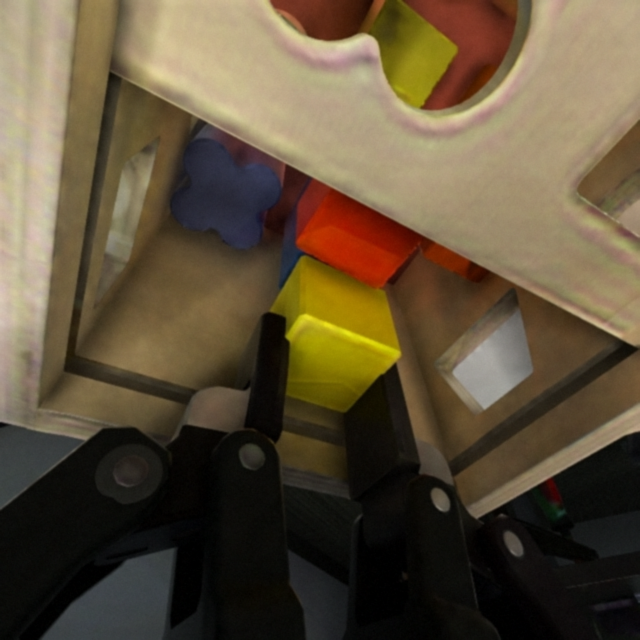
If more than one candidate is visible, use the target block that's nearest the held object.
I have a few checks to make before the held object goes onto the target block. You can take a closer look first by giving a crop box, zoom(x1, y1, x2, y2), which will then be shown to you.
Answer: zoom(190, 120, 470, 400)
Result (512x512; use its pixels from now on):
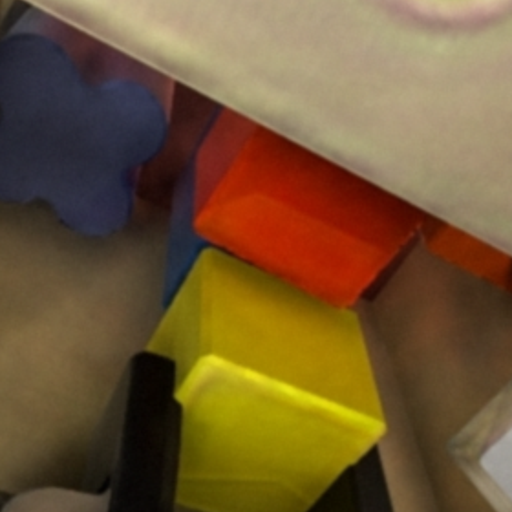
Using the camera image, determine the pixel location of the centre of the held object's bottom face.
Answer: (243, 341)
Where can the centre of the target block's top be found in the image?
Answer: (255, 286)
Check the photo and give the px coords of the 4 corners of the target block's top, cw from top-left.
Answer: (226, 195), (355, 260), (278, 361), (159, 310)
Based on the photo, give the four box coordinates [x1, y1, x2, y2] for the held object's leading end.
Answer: [132, 241, 362, 420]
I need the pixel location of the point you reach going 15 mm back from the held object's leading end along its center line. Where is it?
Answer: (246, 399)
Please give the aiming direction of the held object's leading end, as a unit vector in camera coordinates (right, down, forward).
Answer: [-0.02, -0.66, 0.75]
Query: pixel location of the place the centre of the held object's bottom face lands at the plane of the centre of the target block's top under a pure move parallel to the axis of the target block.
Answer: (240, 277)
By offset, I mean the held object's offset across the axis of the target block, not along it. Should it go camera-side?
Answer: No.
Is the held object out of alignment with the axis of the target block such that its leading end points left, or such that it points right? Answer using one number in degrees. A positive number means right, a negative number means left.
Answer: +1
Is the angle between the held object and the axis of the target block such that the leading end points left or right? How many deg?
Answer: 1 deg right
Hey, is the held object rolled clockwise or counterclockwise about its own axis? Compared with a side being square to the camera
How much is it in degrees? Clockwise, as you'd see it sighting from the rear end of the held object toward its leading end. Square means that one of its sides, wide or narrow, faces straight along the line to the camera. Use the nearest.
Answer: 31 deg clockwise
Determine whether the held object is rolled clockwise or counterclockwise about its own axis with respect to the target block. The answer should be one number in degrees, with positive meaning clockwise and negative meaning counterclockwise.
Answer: -1
